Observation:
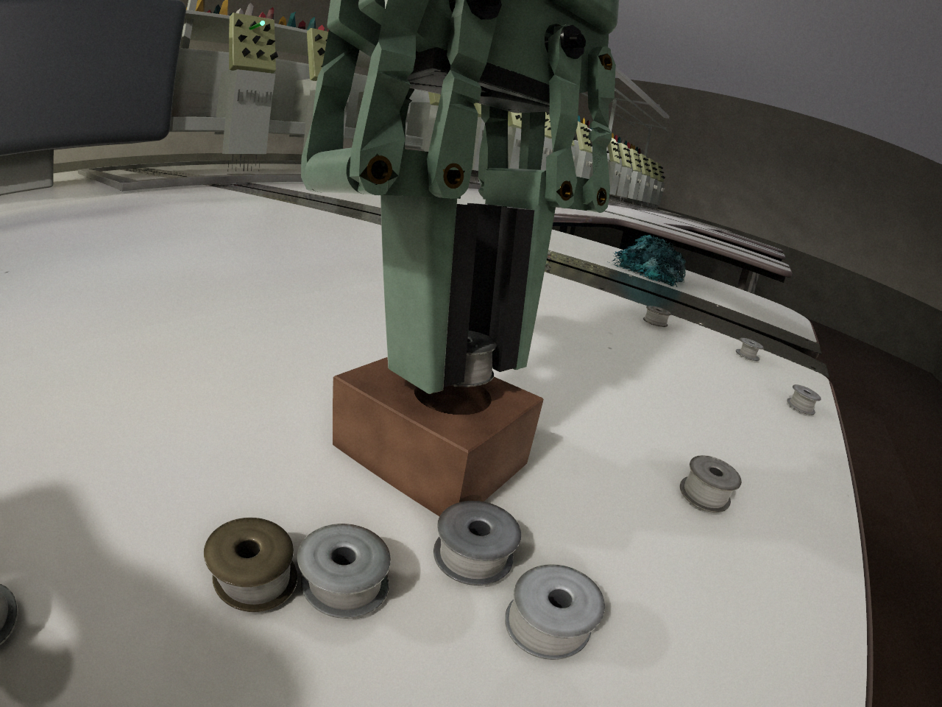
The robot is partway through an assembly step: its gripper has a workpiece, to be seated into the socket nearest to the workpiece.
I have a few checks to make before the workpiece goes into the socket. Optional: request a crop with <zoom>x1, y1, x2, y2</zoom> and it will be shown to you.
<zoom>380, 300, 550, 470</zoom>
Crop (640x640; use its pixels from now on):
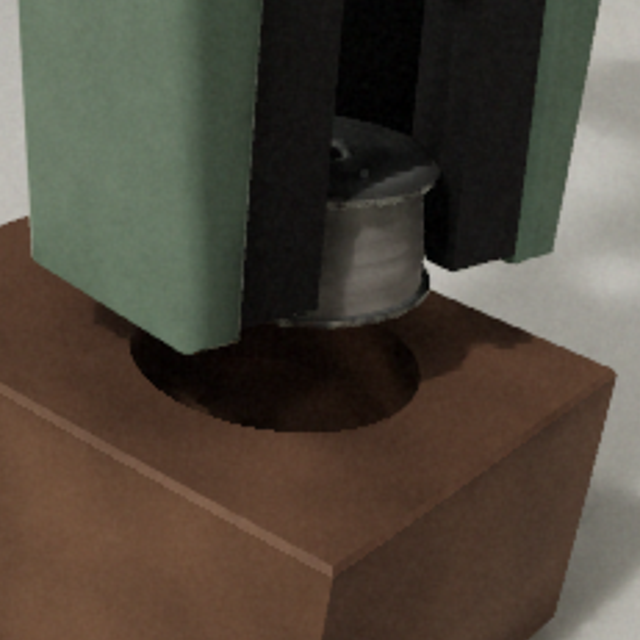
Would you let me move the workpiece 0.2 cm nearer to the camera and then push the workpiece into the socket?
Not yet. Swing the workpiece's rear end 4° to the right and 3° nearer to the camera, pivoting on its lower end. Then make that move, and slide it straight in.
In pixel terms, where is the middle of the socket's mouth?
[275, 355]
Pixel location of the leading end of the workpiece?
[297, 280]
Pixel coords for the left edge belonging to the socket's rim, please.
[130, 332]
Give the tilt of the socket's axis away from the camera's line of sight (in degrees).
62
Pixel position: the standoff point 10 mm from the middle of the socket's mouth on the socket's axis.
[291, 248]
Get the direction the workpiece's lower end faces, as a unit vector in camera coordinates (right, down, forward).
[-0.09, 0.94, 0.34]
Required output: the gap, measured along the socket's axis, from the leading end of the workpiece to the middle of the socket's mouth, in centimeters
0.6
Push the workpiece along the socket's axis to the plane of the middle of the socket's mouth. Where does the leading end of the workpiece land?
[286, 346]
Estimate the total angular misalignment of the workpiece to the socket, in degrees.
5
